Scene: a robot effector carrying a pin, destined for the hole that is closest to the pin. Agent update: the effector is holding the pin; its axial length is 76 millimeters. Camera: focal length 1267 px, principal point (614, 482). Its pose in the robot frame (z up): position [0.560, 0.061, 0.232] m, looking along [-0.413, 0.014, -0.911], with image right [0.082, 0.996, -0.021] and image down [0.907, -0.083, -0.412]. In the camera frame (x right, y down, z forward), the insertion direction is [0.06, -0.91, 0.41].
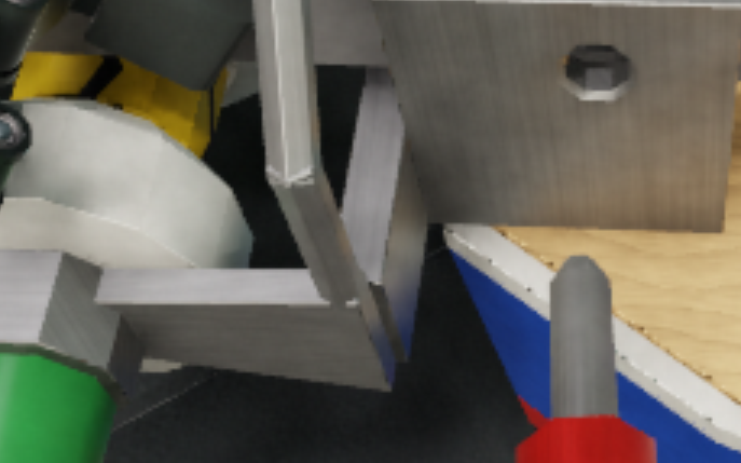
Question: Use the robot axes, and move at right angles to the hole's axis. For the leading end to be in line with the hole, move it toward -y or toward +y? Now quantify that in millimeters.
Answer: 0 mm
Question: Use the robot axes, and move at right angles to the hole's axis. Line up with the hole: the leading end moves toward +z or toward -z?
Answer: +z
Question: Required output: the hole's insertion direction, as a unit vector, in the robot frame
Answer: [-0.99, 0.15, 0.01]
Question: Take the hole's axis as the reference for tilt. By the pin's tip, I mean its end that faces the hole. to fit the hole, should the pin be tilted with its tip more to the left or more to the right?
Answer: right
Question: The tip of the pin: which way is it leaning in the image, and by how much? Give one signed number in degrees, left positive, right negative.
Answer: 5.0°
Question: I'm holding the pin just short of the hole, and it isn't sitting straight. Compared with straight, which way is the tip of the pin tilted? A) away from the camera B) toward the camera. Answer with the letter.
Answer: A
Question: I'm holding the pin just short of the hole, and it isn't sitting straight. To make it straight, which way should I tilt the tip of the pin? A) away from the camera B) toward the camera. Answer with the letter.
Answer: B
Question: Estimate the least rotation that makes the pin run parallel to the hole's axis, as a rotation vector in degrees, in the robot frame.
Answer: [2, 14, -6]
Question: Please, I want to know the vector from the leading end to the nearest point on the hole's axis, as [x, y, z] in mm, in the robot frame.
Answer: [0.1, 0.3, 2.2]
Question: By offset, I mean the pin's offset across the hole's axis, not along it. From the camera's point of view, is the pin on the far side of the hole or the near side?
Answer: The far side
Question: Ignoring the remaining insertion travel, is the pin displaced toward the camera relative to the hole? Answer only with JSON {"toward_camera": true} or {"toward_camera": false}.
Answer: {"toward_camera": false}
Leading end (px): (579, 265)
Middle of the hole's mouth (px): (597, 72)
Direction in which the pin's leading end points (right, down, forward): [-0.04, -0.79, 0.61]
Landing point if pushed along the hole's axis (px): (595, 83)
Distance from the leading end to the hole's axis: 2 mm
